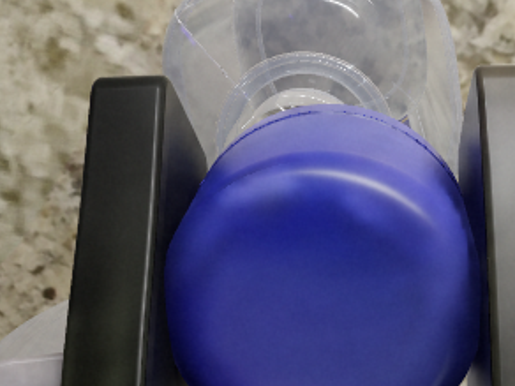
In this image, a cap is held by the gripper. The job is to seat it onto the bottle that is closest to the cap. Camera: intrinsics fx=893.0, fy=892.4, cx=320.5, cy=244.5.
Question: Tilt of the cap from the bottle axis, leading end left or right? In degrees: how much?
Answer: Right, 0.6 deg
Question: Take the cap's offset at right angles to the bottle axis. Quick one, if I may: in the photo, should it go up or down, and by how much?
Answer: Down, 4.3 mm
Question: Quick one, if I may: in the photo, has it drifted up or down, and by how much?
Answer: Up, 4.3 mm
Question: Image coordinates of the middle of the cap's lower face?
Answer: [330, 239]
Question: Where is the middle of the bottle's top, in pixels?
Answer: [297, 171]
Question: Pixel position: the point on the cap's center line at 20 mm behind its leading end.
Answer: [320, 315]
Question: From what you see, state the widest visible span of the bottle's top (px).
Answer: 156 px
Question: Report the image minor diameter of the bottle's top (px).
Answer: 149 px
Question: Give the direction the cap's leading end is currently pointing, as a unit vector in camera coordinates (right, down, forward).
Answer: [0.06, -0.35, 0.93]
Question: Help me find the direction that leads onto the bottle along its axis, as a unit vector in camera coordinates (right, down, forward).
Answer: [0.04, -0.34, 0.94]
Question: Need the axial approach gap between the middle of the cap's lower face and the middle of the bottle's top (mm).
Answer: 45.0 mm
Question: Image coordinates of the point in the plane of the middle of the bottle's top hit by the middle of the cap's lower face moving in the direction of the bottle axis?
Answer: [340, 145]
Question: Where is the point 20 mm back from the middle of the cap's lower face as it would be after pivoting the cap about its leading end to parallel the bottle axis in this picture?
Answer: [322, 312]
